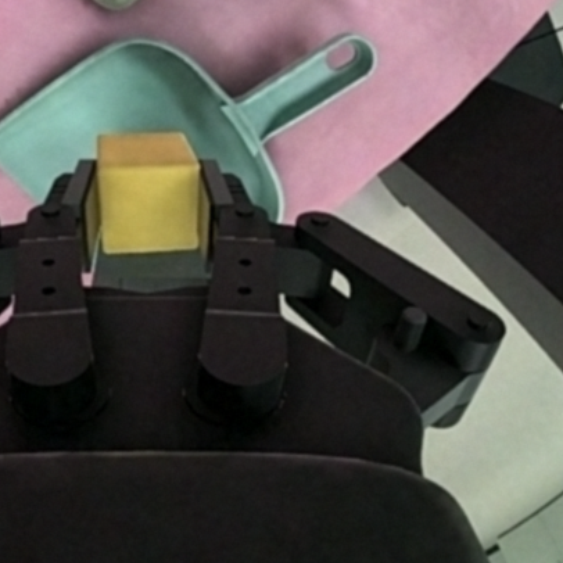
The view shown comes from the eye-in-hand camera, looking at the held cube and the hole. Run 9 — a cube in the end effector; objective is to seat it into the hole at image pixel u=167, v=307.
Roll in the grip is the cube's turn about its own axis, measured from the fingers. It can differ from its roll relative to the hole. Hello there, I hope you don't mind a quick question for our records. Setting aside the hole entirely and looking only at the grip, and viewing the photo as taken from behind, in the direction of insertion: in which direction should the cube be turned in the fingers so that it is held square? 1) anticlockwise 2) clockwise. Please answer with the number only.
2
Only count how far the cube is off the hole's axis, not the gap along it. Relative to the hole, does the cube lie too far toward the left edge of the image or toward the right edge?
It lies too far toward the left edge.
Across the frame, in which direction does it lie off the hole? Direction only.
left
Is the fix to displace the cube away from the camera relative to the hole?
No
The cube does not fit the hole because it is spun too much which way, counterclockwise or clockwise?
counterclockwise
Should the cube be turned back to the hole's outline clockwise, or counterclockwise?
clockwise
